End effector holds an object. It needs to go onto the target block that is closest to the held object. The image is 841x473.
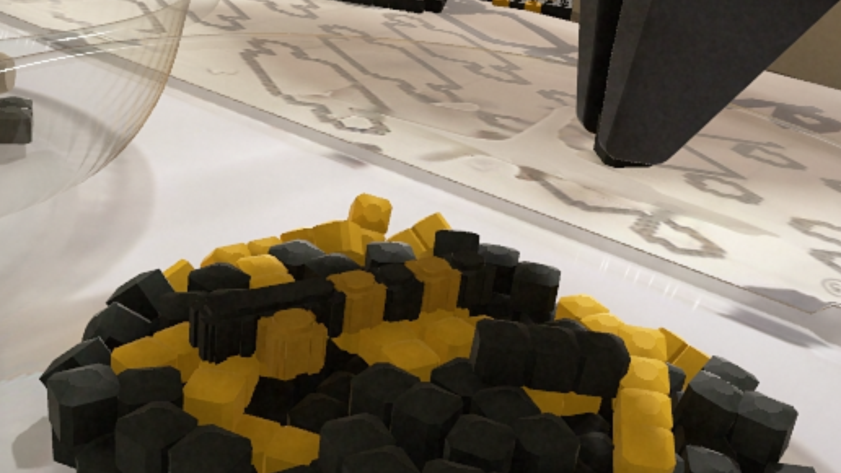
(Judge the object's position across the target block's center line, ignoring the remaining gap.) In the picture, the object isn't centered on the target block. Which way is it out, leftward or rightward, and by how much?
Leftward, 3.4 mm
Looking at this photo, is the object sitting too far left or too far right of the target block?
It's sitting too far left.
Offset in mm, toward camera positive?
-2.9 mm
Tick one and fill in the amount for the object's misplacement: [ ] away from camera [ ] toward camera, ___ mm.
Away from camera, 2.9 mm
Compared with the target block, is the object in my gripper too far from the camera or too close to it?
It's too far from the camera.
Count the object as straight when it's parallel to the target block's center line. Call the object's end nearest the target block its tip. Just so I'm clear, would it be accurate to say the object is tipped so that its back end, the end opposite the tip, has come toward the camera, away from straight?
Yes
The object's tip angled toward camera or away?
away
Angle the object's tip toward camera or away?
toward
